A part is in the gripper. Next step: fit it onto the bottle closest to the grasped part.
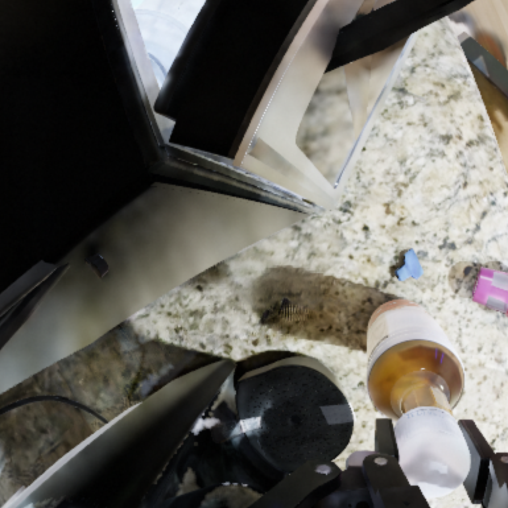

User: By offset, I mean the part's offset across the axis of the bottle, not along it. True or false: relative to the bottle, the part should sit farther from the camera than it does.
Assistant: True
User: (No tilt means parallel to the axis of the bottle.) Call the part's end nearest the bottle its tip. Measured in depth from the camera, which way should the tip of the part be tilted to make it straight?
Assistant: Toward the camera
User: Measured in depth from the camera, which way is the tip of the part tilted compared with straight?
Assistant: Away from the camera
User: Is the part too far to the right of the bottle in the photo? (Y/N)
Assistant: N
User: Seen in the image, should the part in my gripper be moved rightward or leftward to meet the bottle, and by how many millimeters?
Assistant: Rightward, 4.5 mm
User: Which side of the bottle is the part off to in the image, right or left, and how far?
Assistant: Left, 4.5 mm
